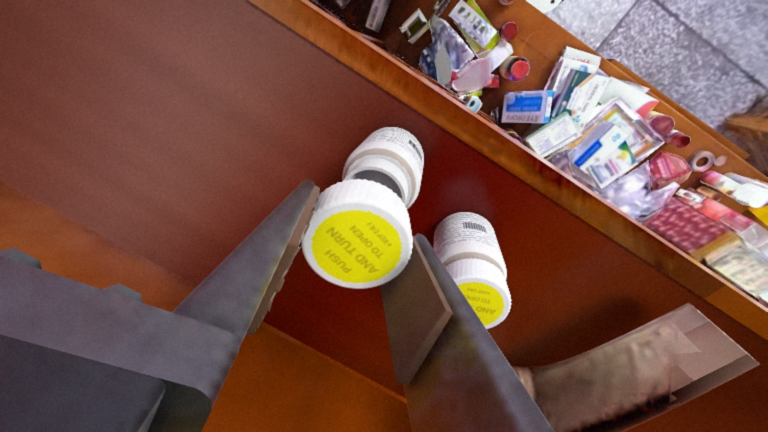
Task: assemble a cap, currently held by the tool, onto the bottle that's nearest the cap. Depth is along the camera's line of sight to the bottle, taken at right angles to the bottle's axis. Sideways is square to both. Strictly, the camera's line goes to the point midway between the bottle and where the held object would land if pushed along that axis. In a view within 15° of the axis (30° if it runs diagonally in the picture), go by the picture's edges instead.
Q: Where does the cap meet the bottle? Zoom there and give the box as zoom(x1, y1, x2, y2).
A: zoom(270, 120, 460, 310)
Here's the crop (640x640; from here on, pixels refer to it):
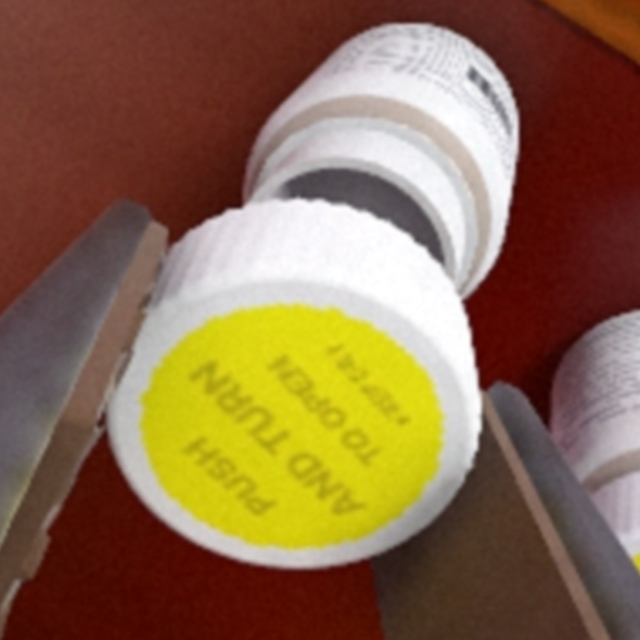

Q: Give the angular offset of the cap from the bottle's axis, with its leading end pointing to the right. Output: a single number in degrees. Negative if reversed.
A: -10

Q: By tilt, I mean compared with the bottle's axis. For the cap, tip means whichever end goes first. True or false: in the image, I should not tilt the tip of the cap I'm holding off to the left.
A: True

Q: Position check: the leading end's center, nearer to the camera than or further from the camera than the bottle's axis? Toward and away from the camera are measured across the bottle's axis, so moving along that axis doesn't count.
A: Nearer

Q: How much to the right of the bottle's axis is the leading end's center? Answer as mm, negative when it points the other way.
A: +0.3
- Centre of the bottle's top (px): (343,266)
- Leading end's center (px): (302,354)
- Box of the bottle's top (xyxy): [234, 155, 456, 365]
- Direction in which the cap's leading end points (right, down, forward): [-0.01, -0.51, 0.86]
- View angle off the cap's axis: 32 deg
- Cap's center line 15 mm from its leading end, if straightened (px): (266,426)
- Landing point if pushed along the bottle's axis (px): (350,256)
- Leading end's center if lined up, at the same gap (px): (293,366)
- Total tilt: 10 deg
